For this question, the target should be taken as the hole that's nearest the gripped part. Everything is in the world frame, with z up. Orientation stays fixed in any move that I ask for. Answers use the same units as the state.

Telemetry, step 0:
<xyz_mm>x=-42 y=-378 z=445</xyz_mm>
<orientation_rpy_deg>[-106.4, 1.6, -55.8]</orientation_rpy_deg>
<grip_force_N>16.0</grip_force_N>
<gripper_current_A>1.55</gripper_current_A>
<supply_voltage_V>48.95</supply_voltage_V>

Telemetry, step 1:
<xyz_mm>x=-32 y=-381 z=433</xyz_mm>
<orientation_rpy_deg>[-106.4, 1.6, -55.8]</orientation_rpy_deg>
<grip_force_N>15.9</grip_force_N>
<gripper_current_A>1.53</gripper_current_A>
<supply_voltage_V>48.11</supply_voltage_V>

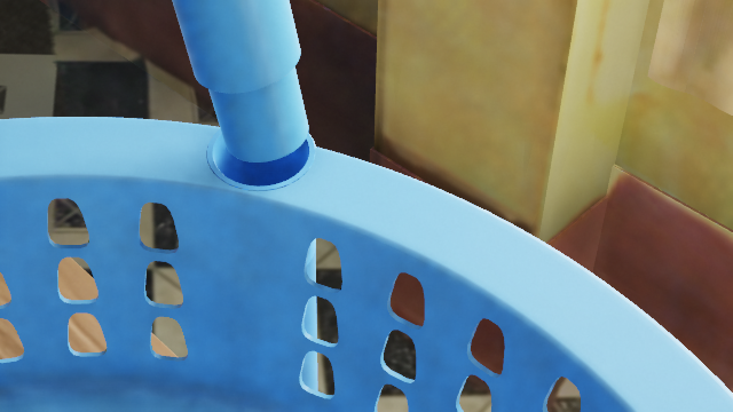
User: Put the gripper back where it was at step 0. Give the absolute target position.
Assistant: x=-42 y=-378 z=445

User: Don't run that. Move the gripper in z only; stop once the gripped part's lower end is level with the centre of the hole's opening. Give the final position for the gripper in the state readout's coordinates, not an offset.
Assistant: x=-32 y=-381 z=428

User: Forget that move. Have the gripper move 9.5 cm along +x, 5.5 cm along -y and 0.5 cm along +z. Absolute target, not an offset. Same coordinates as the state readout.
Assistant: x=63 y=-436 z=438
